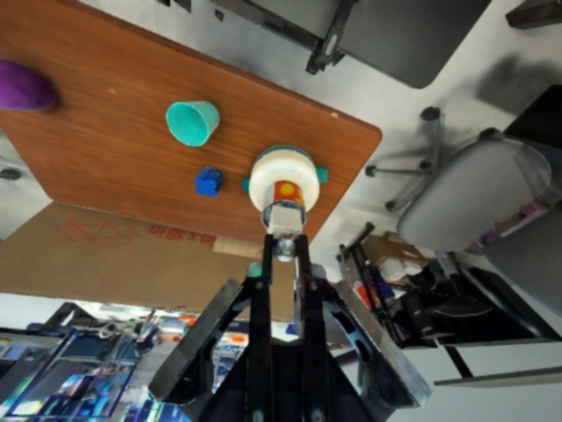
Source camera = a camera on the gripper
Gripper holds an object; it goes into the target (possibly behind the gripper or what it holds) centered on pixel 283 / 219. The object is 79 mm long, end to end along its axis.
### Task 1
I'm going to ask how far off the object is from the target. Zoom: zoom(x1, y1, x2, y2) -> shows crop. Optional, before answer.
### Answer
zoom(180, 170, 330, 320)
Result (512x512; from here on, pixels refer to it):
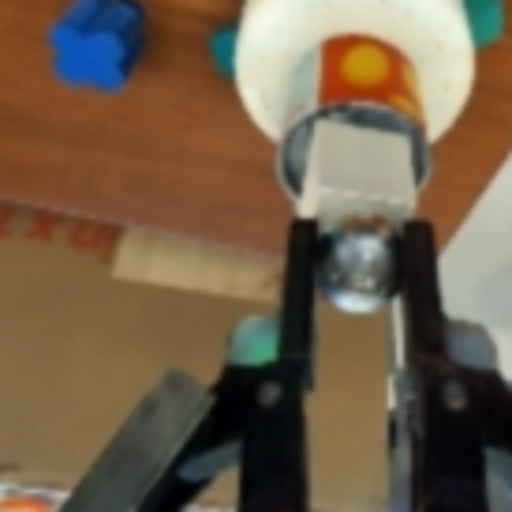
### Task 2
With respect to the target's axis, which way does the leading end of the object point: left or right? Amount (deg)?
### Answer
left, 1 degree
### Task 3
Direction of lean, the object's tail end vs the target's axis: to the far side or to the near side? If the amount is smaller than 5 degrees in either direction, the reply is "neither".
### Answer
near side
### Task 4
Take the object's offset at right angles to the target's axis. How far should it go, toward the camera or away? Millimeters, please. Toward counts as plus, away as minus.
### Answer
-11.7 mm
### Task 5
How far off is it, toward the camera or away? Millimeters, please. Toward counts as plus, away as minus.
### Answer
+11.7 mm
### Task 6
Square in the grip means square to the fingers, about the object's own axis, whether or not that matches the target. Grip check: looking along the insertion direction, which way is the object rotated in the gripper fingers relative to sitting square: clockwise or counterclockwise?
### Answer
Clockwise
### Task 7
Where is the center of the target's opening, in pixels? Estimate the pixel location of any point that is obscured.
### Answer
[353, 167]
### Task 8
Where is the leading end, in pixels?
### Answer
[353, 169]
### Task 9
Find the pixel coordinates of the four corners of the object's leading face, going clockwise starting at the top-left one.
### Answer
[315, 117], [408, 134], [388, 217], [300, 202]
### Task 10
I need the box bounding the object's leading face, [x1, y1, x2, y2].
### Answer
[300, 117, 408, 217]
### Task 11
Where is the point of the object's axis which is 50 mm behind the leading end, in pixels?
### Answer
[357, 233]
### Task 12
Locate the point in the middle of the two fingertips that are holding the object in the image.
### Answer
[360, 237]
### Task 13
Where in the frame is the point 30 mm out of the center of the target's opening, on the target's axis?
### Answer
[354, 222]
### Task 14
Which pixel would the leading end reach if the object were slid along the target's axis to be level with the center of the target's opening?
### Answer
[353, 145]
